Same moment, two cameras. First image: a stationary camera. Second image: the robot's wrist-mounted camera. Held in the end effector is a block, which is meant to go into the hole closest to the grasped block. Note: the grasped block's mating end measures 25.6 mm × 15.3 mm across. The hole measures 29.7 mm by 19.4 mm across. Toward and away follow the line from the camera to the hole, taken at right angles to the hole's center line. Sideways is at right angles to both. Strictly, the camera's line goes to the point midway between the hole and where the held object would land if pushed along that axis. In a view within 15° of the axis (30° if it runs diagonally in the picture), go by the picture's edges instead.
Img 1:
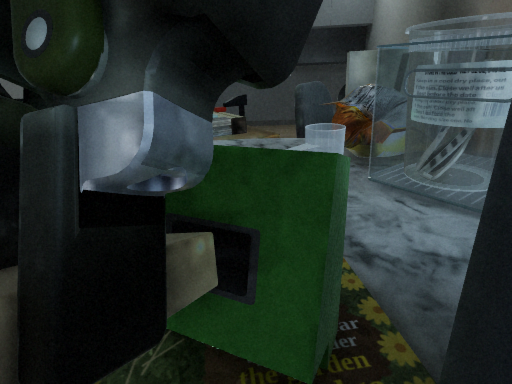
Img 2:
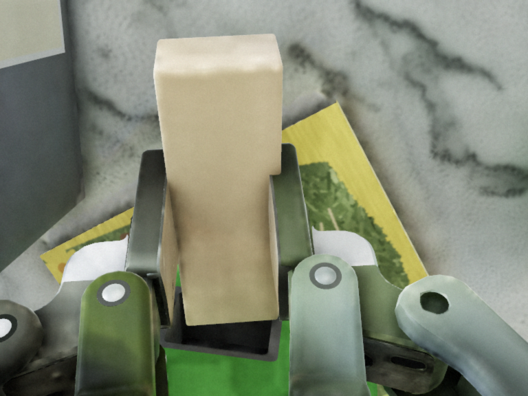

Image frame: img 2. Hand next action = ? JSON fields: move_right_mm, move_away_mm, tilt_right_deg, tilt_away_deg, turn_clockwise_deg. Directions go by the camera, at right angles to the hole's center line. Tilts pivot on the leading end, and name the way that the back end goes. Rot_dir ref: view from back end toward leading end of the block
{"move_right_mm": -2.9, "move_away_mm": 1.8, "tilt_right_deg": 4, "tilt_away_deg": 1, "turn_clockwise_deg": 12}
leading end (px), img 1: [179, 258]
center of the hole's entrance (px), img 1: [207, 256]
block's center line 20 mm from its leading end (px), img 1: [127, 279]
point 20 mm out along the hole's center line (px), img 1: [163, 275]
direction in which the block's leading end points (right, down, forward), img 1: [0.36, -0.03, 0.93]
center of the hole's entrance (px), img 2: [221, 321]
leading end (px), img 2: [231, 302]
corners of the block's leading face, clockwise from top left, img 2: [187, 285], [273, 279], [278, 320], [185, 327]
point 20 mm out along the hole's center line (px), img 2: [220, 272]
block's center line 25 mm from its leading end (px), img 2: [225, 236]
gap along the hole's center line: 10.0 mm
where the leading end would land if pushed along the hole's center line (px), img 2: [231, 326]
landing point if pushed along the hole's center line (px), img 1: [199, 250]
